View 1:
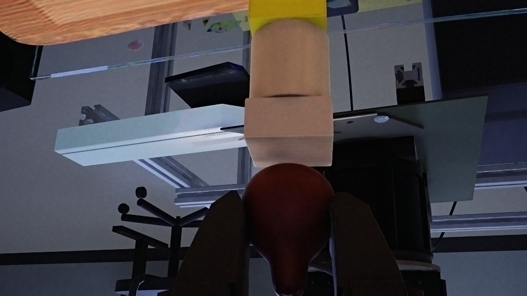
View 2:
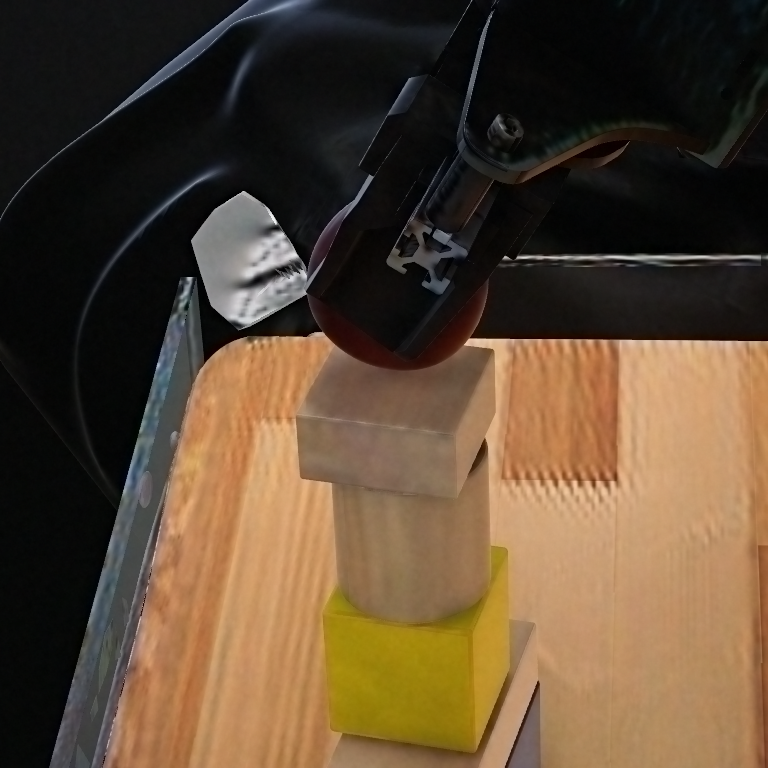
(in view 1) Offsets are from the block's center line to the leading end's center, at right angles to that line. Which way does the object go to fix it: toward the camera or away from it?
Toward the camera, 3.4 mm.

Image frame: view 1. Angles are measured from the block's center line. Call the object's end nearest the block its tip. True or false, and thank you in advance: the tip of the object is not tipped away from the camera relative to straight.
False

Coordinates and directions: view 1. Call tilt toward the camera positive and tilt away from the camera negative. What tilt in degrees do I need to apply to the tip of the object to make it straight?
+21°

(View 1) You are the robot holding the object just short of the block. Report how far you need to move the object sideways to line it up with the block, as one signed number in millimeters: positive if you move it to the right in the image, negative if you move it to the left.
+0.7 mm

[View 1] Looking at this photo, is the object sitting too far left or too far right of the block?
It's sitting too far left.
